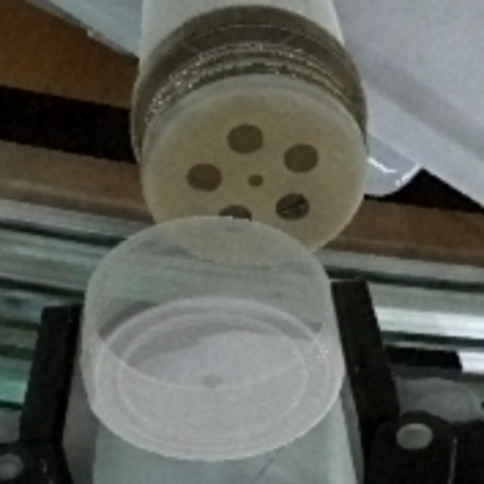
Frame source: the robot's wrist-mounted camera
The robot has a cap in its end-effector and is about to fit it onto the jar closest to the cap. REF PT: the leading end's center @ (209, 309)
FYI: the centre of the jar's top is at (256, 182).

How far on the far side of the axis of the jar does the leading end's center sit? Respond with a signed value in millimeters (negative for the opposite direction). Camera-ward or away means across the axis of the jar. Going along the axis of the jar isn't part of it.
+21.4
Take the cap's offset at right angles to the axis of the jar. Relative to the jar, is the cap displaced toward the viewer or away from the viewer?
Away from the viewer
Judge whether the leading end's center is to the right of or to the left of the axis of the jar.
Left
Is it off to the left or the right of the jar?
left
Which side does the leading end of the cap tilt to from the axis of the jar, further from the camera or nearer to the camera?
Nearer
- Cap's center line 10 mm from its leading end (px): (210, 350)
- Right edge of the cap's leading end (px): (332, 299)
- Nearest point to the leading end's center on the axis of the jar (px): (259, 209)
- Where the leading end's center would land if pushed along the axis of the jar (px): (207, 280)
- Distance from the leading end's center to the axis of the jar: 23.7 mm
